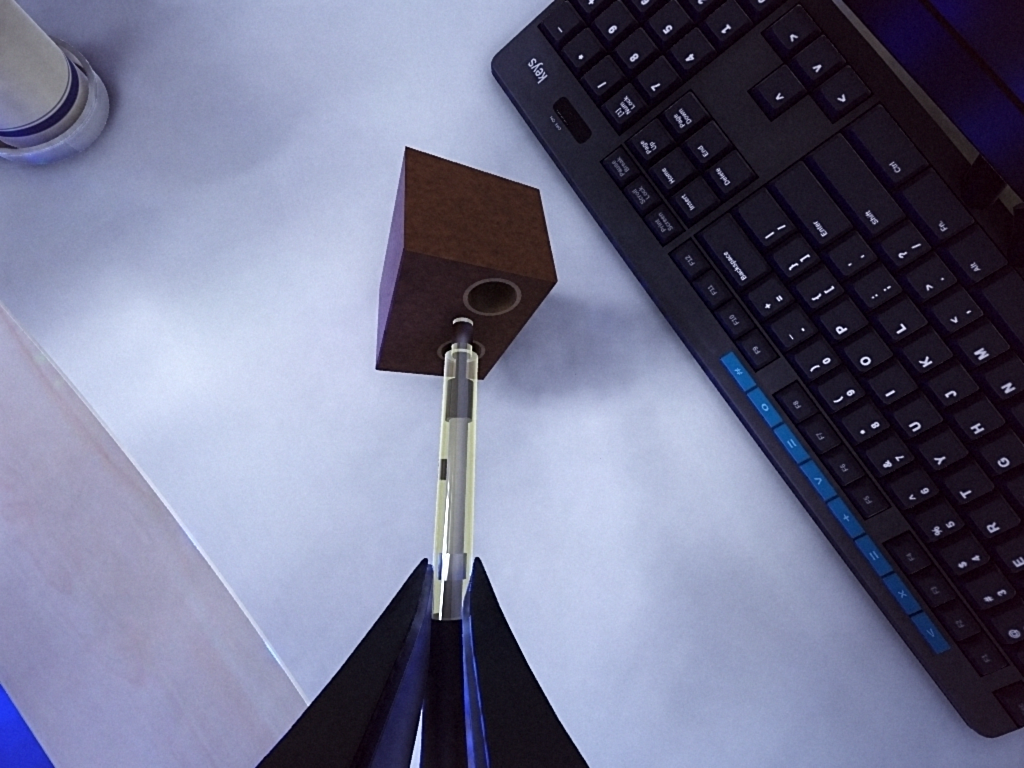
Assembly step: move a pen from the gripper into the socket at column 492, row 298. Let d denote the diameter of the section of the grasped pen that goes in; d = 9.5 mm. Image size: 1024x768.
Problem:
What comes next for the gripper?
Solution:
Swing the pen's rear end 6° right and 5° closer to the camera, pivoting on its leading end. Shift the pen 9.3 mm right and 9.0 mm closer to the camera. Then push it straight in.

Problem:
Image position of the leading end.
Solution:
(462, 322)

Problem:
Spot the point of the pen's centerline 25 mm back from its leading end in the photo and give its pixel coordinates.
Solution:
(459, 399)

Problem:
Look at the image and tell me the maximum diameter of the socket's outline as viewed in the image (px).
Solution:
50

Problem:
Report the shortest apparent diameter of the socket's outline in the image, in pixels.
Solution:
32

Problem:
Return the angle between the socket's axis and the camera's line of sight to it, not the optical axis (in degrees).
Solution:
52

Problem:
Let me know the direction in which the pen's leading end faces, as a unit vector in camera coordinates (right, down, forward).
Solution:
[-0.01, -0.93, 0.36]

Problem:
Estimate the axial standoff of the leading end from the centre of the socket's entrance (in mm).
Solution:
1.4

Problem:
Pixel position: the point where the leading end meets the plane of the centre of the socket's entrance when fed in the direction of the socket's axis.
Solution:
(462, 318)
